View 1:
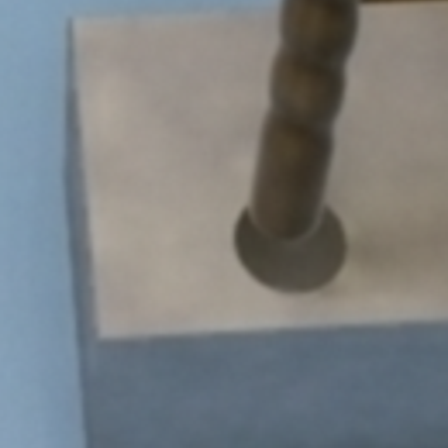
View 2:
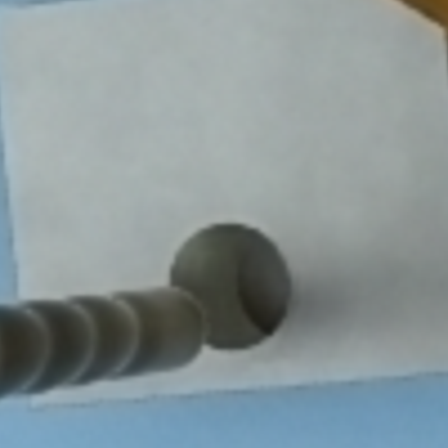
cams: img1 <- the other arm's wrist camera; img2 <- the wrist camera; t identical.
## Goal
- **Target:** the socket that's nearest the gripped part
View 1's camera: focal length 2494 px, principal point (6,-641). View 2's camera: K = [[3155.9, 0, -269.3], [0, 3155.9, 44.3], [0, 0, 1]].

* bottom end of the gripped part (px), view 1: (284,211)
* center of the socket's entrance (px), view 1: (290,240)
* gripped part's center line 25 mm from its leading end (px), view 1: (307,79)
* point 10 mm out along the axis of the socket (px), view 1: (297,192)
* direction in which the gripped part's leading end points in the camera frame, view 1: [-0.02, 0.74, 0.67]
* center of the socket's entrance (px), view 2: (229,287)
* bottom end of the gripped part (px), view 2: (169,328)
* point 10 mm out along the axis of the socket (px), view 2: (194,289)
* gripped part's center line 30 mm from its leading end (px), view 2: (55,343)
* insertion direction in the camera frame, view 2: [0.46, 0.05, 0.89]
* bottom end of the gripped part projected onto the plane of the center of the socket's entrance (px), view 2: (212,323)
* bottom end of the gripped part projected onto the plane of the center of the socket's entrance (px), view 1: (275,270)
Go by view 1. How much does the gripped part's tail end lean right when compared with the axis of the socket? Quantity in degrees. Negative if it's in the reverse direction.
1
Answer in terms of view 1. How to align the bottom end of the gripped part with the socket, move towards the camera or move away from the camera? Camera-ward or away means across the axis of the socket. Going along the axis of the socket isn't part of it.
away
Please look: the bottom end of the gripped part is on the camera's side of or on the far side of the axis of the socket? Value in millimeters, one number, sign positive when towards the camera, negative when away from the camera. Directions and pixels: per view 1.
4
